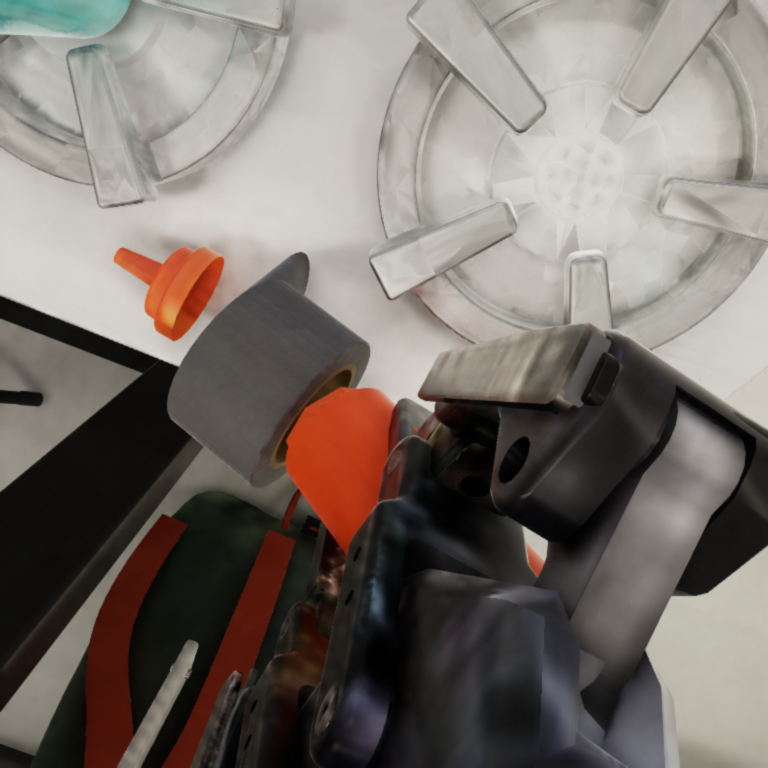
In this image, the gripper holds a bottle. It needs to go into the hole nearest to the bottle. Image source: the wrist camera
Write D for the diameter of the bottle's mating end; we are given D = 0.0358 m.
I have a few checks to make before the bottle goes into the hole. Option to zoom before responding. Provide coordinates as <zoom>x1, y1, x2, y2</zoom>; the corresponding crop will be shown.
<zoom>240, 240, 550, 550</zoom>
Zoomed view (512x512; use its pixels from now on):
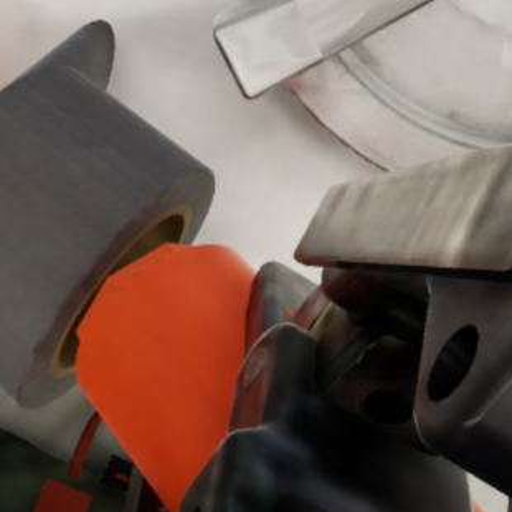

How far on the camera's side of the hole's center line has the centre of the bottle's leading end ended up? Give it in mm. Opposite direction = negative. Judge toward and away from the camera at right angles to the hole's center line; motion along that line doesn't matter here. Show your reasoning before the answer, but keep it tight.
Leading end at (152, 308), hole at (123, 291)
Gap along the axis ≈ 10.4 mm
Pushed straight in, it lands at (106, 272)
Its miss has a component of 25.1 px nearer to the camera
Scale that way ≈ 1.29 px/mm
Offset = 25.1 / 1.29 = 19.5 mm
Final answer: 19.5

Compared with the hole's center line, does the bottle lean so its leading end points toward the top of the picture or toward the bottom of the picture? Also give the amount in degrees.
11 degrees up

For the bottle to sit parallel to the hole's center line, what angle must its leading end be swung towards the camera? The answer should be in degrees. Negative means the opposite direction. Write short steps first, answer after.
If it were straight, the bottle would be seen about 79° from end-on
It's seen about 55° from end-on
Its rear end leans 79 - 55 = 24° nearer to the camera, so its leading end points further from the camera
Final answer: 24
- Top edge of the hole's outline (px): (183, 216)
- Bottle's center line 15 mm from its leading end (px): (198, 366)
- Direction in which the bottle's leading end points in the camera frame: [-0.56, -0.60, 0.57]
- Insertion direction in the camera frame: [-0.78, -0.60, 0.17]
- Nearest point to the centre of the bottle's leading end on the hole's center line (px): (164, 324)
